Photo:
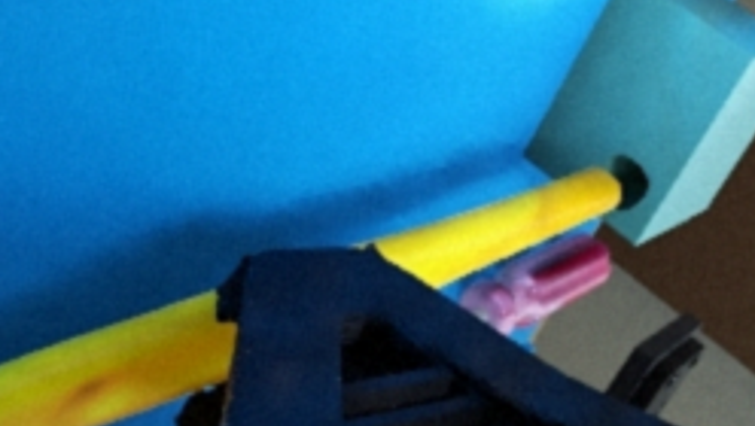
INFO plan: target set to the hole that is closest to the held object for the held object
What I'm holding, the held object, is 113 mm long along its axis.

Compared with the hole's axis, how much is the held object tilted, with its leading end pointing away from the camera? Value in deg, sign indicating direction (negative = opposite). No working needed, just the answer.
-10
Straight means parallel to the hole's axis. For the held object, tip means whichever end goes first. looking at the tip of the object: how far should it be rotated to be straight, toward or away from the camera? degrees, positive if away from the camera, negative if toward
+10°
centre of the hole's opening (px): [621, 182]
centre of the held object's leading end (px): [607, 186]
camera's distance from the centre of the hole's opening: 17.6 cm
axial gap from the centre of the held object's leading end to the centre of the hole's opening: 6.4 mm
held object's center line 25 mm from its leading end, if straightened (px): [538, 210]
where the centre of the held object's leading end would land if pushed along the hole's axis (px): [622, 181]
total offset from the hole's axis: 0.3 mm
